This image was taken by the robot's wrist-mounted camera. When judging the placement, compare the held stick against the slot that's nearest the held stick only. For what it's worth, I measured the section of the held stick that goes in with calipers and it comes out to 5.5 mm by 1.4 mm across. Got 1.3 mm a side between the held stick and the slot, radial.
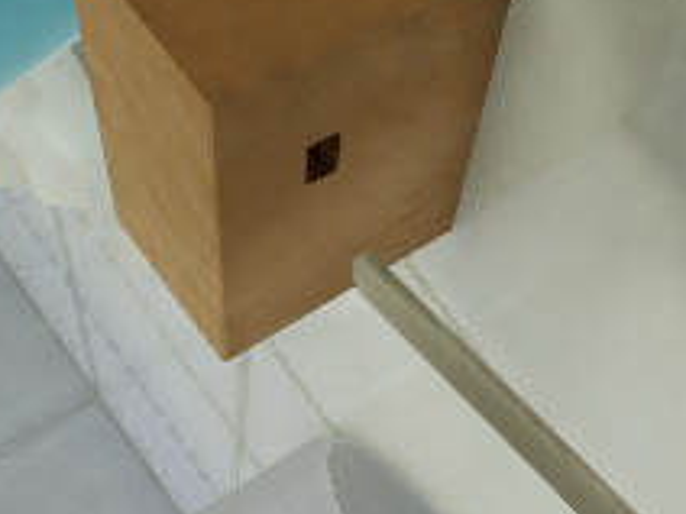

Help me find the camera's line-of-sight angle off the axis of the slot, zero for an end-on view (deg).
65°

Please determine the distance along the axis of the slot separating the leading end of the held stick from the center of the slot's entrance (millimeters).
17.6 mm

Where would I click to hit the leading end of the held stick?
(359, 265)

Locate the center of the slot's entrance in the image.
(323, 158)

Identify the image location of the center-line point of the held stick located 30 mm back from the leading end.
(581, 487)

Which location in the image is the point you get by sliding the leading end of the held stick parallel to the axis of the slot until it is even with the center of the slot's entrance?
(248, 126)

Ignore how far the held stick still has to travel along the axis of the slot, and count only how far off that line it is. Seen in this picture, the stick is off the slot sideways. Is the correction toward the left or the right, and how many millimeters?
Toward the right, 3.7 mm

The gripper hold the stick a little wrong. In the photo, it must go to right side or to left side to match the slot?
Right side

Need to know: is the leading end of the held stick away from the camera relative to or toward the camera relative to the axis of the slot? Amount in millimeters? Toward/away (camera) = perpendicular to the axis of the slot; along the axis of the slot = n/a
Toward, 15.2 mm

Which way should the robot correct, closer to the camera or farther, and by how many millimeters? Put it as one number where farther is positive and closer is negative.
+15.2 mm

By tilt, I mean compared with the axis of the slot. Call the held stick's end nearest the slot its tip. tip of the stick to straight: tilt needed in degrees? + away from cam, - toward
-12°

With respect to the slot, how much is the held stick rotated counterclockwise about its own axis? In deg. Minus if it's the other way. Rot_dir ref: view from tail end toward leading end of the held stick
-7
